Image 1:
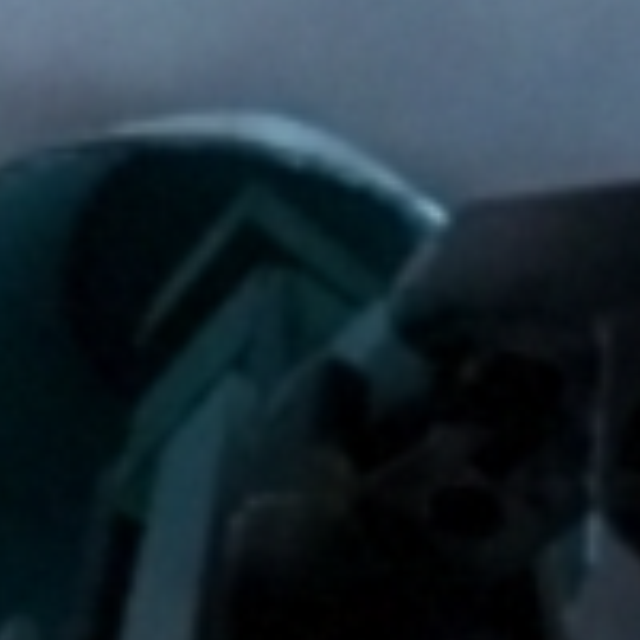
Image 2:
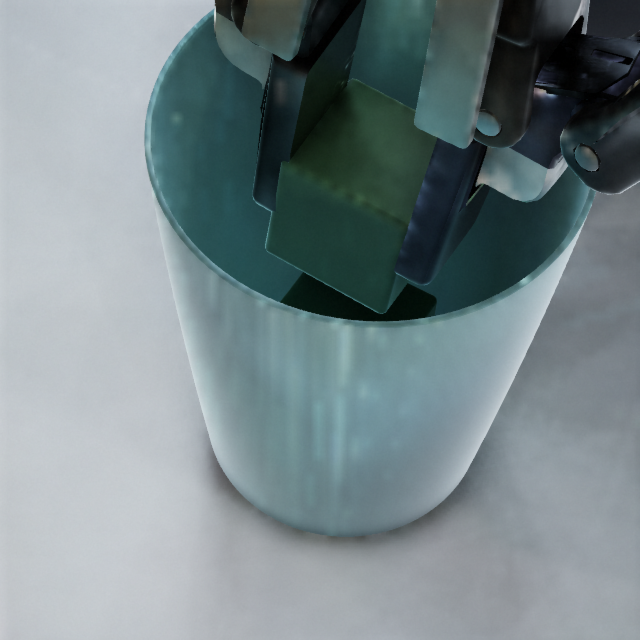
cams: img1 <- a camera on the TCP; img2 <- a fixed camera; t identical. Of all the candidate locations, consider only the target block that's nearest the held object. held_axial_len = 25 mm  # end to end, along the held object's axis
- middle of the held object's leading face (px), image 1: [279, 393]
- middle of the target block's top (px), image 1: [260, 343]
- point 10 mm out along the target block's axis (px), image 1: [256, 367]
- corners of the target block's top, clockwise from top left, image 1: [246, 213], [393, 332], [273, 466], [128, 354]
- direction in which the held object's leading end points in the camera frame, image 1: [0.06, -0.37, 0.93]
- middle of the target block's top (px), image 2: [349, 312]
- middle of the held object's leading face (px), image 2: [356, 240]
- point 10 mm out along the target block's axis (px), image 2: [352, 280]
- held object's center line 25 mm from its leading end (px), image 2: [378, 150]
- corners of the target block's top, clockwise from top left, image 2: [324, 239], [440, 295], [374, 389], [256, 329]
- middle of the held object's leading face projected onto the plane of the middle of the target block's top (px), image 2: [350, 297]
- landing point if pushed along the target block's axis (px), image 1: [284, 350]
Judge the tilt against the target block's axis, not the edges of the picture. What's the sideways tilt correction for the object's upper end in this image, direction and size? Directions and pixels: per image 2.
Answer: Left, 5.2°
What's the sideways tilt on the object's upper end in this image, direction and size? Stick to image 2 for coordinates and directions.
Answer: Right, 5.2°
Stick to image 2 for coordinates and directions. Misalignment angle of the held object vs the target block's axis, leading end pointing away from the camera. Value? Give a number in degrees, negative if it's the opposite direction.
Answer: -1.0
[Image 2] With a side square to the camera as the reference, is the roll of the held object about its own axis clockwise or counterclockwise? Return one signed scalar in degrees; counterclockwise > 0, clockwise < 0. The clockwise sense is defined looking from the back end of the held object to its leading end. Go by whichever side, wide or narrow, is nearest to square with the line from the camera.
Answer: -19.0
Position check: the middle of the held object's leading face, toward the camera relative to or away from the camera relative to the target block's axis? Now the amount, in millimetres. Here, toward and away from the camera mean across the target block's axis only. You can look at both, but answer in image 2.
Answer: away, 3.4 mm
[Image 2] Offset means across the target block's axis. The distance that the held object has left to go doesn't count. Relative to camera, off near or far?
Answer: Far
